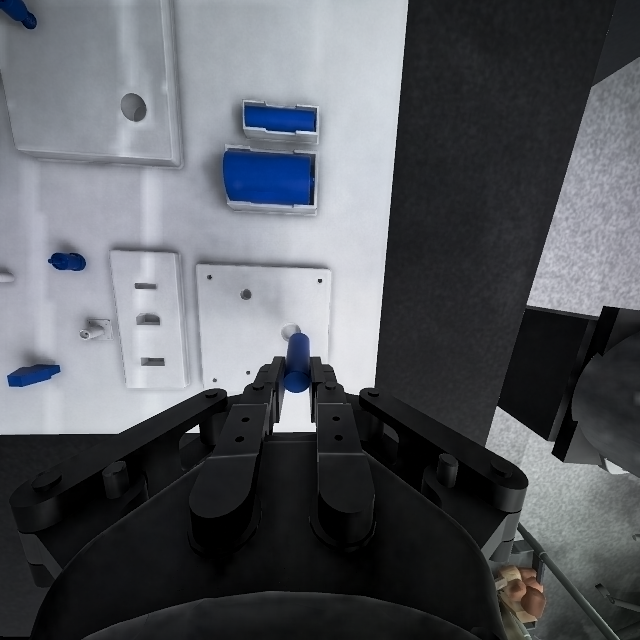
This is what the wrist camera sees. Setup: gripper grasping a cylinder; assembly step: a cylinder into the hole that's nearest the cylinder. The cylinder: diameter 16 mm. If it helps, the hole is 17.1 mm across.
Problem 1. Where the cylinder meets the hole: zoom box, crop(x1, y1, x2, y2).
crop(240, 290, 340, 390)
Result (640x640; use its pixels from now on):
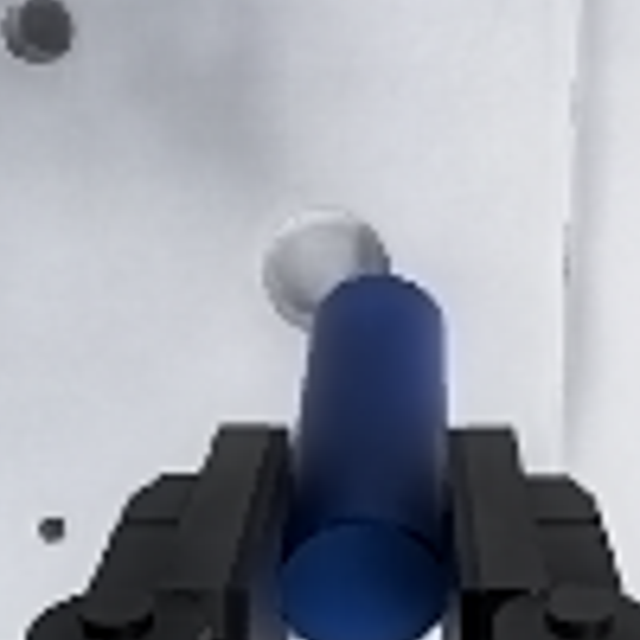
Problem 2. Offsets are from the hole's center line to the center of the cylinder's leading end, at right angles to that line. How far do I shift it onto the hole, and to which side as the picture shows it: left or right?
7.7 mm to the left
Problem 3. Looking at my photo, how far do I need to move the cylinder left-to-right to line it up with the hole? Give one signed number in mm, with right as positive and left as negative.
-7.7 mm
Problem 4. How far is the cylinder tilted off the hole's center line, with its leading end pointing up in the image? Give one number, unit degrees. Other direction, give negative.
12.0
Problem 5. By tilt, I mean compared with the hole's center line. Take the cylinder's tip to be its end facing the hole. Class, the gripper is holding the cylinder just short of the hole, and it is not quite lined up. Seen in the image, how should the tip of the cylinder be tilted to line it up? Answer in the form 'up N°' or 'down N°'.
down 12.0°
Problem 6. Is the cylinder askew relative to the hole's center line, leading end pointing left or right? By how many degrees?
1.0° right
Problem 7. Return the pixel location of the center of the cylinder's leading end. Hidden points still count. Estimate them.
[378, 331]
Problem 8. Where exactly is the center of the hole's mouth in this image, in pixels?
[326, 273]
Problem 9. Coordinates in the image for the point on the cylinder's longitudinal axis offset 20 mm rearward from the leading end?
[373, 421]
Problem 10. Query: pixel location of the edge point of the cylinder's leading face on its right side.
[446, 331]
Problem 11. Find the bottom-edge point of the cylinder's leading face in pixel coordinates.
[380, 390]
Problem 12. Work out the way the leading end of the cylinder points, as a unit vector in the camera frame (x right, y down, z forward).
[-0.05, -0.40, 0.92]
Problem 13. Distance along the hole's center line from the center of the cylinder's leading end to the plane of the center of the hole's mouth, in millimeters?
Unclear from nearly end-on: about 16 to 39 mm. A look from the side would help.
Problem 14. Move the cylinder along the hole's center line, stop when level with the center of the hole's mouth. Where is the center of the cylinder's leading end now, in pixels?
[382, 273]
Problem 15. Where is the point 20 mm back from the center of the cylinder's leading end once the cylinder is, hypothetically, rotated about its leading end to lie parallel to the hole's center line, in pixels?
[375, 385]
